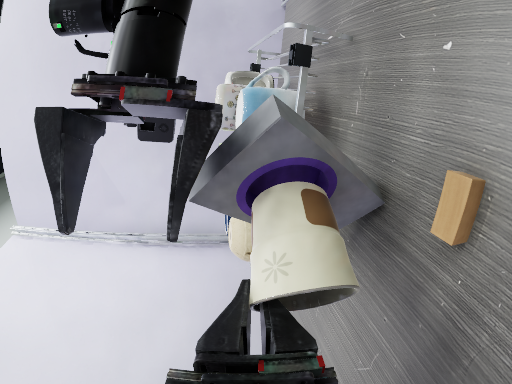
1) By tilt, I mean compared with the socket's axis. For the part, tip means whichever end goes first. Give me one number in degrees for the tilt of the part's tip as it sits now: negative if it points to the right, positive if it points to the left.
-4°
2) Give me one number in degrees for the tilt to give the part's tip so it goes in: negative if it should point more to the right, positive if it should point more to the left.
+4°
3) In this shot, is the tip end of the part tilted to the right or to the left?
It's tilted to the right.
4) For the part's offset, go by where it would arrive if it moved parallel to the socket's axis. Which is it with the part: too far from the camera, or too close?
Too far from the camera, 6 mm.
